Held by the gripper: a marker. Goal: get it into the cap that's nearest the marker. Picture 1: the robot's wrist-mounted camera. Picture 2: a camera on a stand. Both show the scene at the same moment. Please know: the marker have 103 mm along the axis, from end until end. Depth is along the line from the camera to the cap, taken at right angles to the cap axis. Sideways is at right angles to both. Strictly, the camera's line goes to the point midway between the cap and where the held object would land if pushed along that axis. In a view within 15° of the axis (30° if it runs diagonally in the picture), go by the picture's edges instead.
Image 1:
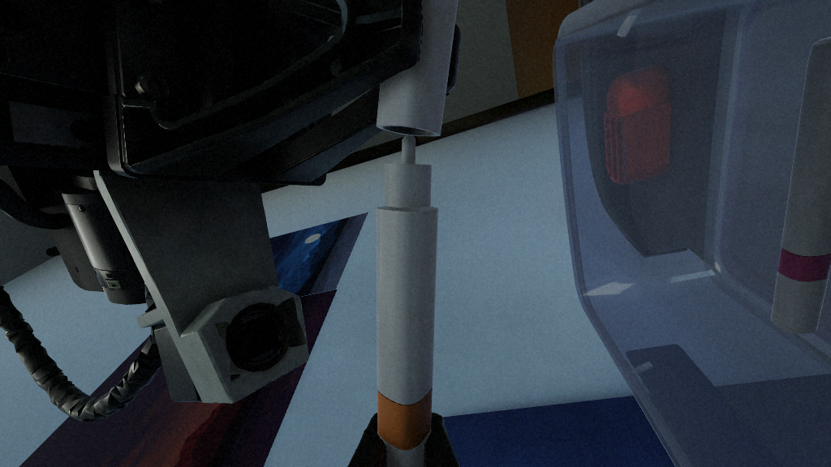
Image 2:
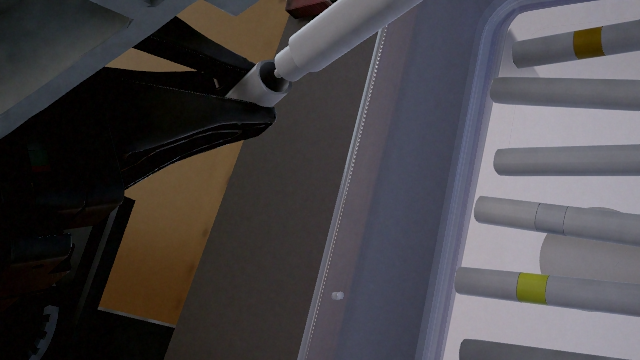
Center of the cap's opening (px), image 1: [408, 131]
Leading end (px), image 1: [408, 134]
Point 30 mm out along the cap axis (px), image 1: [393, 264]
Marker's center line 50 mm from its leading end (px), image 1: [405, 347]
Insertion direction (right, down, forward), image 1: [0.12, -0.97, -0.19]
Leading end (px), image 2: [276, 75]
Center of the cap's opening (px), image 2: [274, 76]
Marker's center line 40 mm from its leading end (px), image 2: [359, 14]
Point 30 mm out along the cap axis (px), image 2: [325, 28]
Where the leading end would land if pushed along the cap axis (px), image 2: [274, 76]
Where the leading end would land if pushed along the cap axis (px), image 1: [409, 130]
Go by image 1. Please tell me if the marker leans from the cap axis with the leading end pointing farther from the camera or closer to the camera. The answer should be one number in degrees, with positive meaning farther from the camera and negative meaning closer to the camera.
+1
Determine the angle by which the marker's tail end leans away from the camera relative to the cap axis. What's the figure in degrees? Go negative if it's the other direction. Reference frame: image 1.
-1
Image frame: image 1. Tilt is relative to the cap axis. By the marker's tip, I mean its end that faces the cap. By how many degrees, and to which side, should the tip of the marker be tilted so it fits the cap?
6° to the right
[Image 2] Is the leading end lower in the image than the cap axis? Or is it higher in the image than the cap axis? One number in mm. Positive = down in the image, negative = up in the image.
0
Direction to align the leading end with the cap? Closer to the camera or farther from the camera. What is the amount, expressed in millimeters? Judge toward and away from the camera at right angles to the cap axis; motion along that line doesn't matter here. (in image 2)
0 mm
